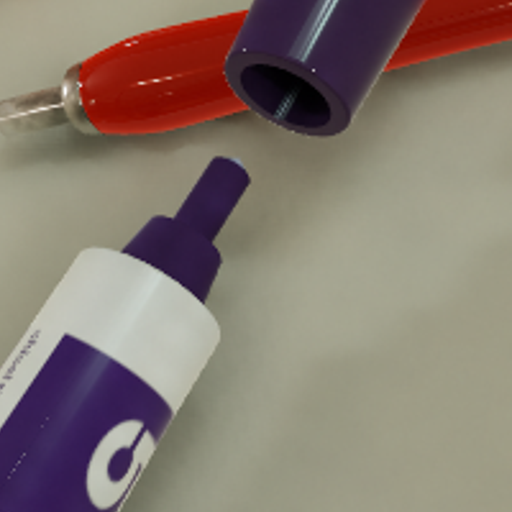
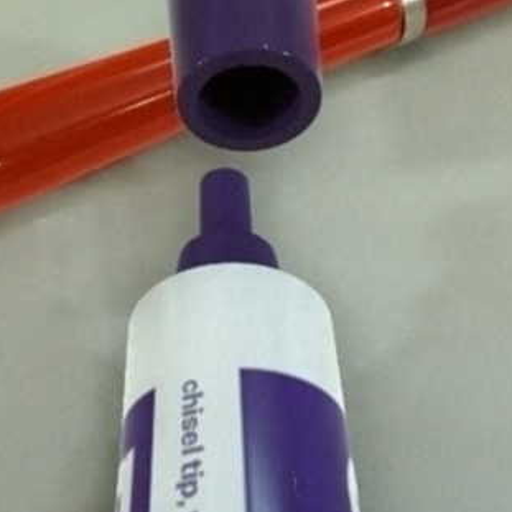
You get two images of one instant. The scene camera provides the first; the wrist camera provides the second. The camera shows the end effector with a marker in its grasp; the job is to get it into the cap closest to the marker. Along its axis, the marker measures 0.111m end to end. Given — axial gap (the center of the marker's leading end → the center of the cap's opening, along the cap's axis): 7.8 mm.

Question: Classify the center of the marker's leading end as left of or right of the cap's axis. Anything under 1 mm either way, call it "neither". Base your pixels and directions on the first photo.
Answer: Left

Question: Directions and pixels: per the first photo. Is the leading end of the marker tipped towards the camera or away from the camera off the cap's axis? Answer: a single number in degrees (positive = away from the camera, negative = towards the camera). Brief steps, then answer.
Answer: If it were straight, the marker would be seen about 67° from end-on
It's seen about 62° from end-on
Its back end leans 67 - 62 = 5° towards the camera, so its leading end points away from the camera
=> +5

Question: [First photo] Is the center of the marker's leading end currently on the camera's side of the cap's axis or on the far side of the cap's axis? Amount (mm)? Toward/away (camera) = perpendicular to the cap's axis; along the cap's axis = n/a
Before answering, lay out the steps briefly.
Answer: The first photo: leading end at (239, 158), cap at (285, 96)
The second photo: leading end at (223, 172), cap at (249, 104)
Let g be the gap along the axis, d the offset away from the first photo's camera, and s the offset to the right in the first photo
s ≈ -1.3 mm
In the first photo it looks 8.4 mm out along the axis: 0.89 g + 0.46 d = 8.4
In the second photo it looks -3.1 mm across the axis (right is positive): -0.63 d + 0.78 s = -3.1
Solving: g = 7.7 mm, d = 3.3 mm
=> Far side, 3.3 mm
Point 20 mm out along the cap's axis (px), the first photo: (203, 247)
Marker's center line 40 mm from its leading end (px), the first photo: (35, 474)
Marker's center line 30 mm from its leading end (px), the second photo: (234, 449)
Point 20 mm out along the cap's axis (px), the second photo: (261, 259)
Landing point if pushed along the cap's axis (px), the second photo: (221, 118)
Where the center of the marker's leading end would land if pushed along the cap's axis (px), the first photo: (269, 103)

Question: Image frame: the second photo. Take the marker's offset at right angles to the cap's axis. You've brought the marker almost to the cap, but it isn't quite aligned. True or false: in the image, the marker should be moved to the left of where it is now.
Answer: False
